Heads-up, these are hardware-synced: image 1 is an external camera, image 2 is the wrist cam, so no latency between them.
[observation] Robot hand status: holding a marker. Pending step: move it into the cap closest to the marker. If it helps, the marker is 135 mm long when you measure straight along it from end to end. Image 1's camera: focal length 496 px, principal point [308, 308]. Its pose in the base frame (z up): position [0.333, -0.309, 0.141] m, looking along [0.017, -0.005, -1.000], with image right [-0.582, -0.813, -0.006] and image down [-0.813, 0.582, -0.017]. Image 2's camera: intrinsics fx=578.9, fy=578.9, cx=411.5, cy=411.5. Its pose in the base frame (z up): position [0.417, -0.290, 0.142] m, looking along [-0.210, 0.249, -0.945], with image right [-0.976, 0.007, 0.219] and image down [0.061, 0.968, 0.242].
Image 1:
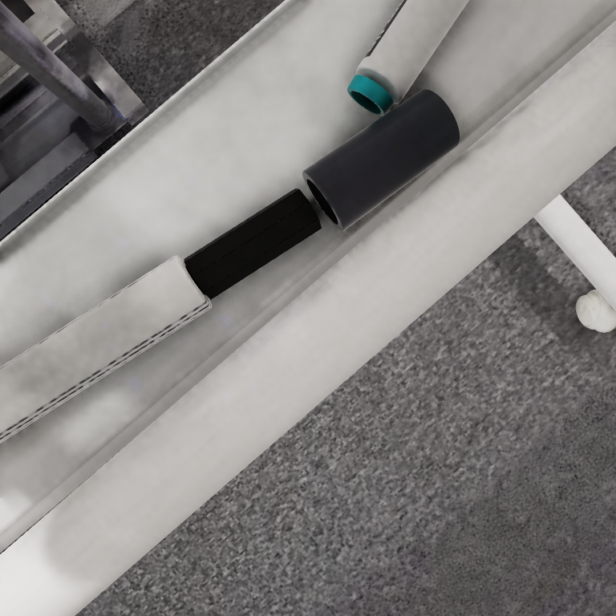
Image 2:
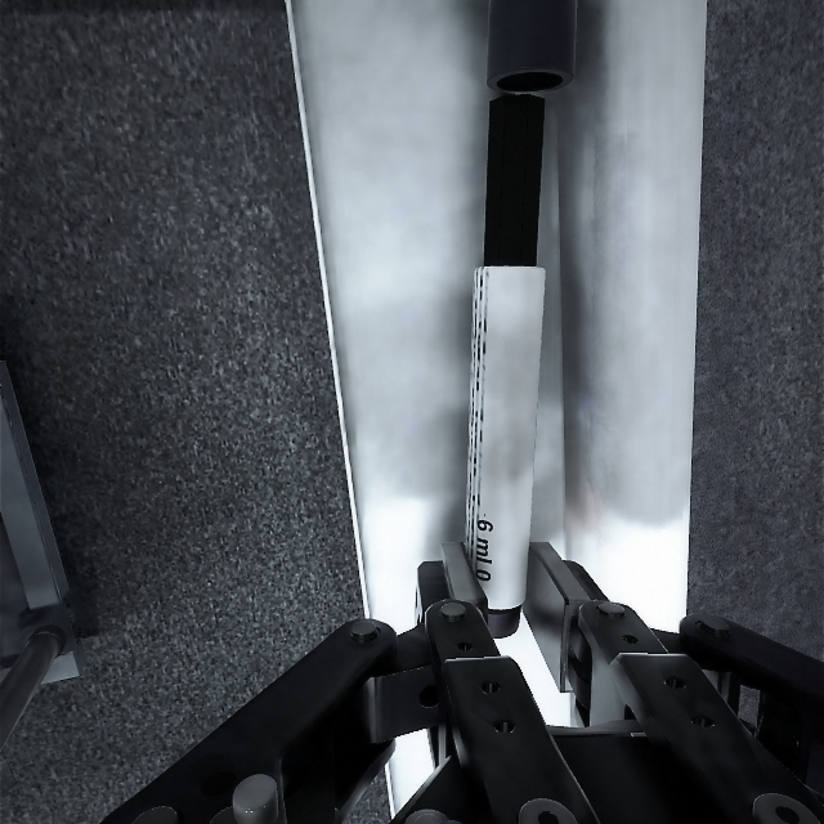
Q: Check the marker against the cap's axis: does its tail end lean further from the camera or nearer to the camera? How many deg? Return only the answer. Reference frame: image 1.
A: 3 degrees nearer
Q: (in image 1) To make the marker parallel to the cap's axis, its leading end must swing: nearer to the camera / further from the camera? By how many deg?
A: 3 degrees nearer
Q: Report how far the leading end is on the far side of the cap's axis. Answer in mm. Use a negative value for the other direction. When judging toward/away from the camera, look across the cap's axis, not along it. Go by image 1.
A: +3.6
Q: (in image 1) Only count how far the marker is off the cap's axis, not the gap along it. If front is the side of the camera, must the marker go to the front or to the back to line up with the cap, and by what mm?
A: To the front, 3.6 mm.
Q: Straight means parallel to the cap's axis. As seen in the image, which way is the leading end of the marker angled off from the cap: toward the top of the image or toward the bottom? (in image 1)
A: bottom
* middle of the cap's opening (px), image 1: [323, 201]
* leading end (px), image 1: [308, 208]
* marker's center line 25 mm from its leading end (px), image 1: [235, 255]
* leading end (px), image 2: [517, 103]
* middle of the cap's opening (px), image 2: [529, 80]
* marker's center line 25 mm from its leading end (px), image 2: [512, 212]
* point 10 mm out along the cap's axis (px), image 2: [527, 127]
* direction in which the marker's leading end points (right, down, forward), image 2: [0.02, -0.98, -0.18]
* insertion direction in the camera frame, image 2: [-0.01, -0.97, -0.25]
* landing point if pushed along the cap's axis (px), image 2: [517, 84]
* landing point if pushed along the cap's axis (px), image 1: [320, 200]
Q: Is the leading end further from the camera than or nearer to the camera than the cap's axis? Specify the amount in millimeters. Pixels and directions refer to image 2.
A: 2.6 mm further
